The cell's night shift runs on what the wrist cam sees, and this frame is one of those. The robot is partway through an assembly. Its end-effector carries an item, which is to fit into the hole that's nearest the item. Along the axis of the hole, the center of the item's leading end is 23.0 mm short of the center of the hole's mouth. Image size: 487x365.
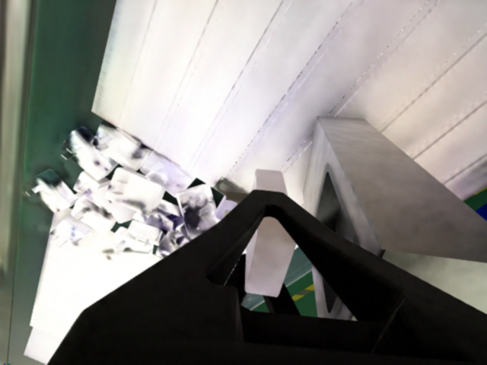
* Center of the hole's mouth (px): [327, 233]
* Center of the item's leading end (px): [279, 226]
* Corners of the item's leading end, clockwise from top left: [281, 168], [299, 237], [277, 301], [269, 220]
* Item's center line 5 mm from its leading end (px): [269, 225]
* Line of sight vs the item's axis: 78°
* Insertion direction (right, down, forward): [0.99, 0.10, -0.13]
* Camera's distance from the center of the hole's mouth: 11.7 cm
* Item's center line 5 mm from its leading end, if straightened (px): [269, 225]
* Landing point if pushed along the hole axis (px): [327, 232]
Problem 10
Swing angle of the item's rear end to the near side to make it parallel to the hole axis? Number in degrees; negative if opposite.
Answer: -10
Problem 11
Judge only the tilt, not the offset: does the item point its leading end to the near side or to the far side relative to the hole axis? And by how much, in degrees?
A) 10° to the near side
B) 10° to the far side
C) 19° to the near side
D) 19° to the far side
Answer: B
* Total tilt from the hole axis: 10°
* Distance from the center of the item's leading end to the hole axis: 1 mm
